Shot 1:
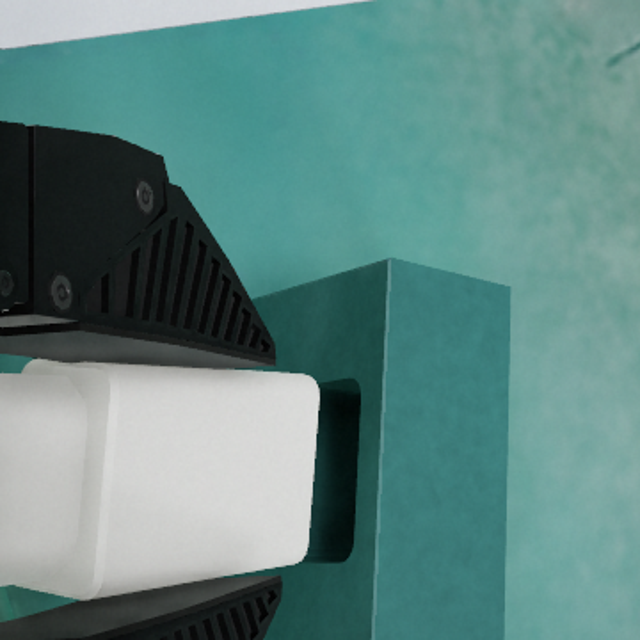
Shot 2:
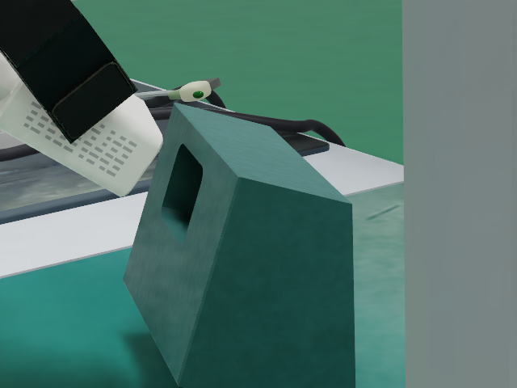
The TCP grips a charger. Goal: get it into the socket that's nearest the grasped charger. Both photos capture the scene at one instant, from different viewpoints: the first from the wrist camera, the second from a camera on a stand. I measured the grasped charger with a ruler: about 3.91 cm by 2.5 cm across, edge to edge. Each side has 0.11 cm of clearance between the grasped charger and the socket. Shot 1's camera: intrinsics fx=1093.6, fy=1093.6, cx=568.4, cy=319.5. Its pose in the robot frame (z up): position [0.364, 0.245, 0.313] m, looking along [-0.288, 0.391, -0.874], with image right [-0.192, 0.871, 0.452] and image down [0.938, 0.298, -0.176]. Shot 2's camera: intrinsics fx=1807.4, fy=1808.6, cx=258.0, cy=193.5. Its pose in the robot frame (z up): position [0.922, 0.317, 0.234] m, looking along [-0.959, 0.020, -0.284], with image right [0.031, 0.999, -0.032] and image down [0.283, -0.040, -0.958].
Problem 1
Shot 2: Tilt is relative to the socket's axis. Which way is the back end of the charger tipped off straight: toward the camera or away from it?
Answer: The back end is tipped toward the camera.

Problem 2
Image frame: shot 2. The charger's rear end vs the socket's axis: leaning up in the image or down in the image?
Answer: up

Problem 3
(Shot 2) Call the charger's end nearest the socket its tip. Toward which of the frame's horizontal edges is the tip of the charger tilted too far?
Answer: Toward the bottom edge

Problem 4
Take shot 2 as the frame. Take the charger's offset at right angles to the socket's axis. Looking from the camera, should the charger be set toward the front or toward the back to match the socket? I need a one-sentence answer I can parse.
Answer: It should be set toward the back.

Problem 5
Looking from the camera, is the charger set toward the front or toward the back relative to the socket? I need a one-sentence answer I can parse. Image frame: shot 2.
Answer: It is set toward the front.

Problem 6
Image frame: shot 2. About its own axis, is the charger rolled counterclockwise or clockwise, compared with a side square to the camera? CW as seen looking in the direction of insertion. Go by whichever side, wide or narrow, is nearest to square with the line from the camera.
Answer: clockwise

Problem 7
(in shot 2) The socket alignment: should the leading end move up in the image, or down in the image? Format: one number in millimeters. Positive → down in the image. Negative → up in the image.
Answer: +10.6

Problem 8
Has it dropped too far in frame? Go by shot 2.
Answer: No

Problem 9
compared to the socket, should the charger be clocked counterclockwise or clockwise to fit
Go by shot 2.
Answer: counterclockwise

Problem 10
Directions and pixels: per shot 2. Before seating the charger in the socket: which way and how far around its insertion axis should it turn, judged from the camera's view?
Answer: counterclockwise 8°

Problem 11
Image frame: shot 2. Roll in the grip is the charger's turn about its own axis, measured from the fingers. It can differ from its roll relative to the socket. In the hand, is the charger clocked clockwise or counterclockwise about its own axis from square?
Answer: clockwise
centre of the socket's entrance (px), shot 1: (322, 470)
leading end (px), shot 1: (271, 465)
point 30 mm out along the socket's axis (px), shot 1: (201, 461)
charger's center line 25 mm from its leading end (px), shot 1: (179, 469)
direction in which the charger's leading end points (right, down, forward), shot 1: [0.45, 0.08, 0.89]
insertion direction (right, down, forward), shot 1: [0.69, 0.16, 0.70]
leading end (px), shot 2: (134, 149)
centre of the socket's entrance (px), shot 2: (181, 192)
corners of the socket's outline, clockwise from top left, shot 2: (180, 140), (205, 169), (181, 248), (159, 214)
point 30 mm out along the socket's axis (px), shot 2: (96, 172)
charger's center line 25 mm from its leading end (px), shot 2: (72, 113)
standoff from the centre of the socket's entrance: 19.9 mm
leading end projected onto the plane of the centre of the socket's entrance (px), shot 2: (190, 162)
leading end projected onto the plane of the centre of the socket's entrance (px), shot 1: (350, 470)

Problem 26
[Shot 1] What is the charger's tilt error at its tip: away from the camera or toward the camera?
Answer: The tip is off by 17° away from the camera.

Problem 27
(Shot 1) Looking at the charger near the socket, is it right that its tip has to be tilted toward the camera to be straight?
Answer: Yes
